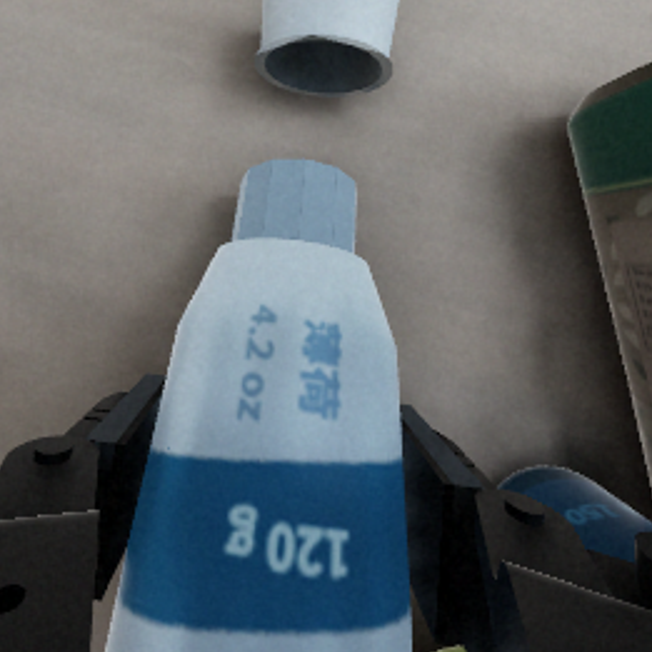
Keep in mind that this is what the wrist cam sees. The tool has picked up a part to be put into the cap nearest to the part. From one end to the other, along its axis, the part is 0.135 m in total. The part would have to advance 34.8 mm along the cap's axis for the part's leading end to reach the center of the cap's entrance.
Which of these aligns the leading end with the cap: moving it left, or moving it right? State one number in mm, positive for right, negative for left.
3.0

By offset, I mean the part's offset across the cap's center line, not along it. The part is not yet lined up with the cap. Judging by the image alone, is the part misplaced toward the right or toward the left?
Toward the left

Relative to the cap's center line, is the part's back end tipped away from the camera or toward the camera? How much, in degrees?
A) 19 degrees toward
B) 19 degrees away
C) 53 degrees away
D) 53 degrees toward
A

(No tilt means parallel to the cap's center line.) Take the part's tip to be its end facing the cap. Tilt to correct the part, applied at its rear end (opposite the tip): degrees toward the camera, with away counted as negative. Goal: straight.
-19°

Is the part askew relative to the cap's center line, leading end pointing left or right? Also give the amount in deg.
1 degree left

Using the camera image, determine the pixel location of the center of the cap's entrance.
(322, 70)

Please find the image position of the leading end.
(298, 187)

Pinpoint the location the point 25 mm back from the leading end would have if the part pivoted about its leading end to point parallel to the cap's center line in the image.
(288, 277)

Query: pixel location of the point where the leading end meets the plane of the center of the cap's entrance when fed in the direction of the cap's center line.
(311, 72)

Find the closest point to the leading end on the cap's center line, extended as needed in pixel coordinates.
(309, 187)
